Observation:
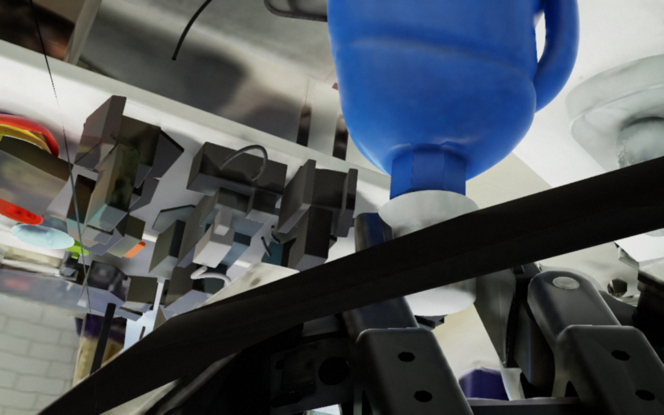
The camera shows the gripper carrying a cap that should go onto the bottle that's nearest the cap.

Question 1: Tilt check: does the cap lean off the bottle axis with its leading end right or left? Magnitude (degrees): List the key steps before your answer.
Leading end at (427, 213)
20 mm back along its center line: (434, 289)
If it were straight, that would be at (424, 289)
The difference has a component of 9.7 px right
At about 4.32 px/mm, that's 9.7 / 4.32 = 2.2 mm
Its rear end leans asin(2.2 / 20) = 6° that way, so its leading end points left
Answer: Left, 6 deg

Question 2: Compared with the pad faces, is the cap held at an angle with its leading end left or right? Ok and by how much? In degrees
Right, 1 deg

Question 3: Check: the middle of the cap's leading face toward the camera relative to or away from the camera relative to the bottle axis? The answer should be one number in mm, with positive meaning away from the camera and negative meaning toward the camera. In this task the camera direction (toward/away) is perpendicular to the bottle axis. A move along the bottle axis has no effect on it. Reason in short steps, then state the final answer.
Leading end at (427, 213), bottle at (427, 206)
Gap along the axis ≈ 3.1 mm
Pushed straight on, it lands at (428, 202)
Its miss has a component of 4.5 px toward the camera
Scale that way ≈ 1.88 px/mm
Offset = 4.5 / 1.88 = 2.4 mm
Answer: -2.4

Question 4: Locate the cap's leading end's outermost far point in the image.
(426, 235)

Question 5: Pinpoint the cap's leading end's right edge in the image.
(479, 210)

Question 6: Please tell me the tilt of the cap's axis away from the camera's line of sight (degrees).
63 deg

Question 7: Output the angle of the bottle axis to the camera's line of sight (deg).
62 deg

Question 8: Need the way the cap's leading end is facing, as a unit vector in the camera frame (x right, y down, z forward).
[-0.01, -0.88, 0.47]
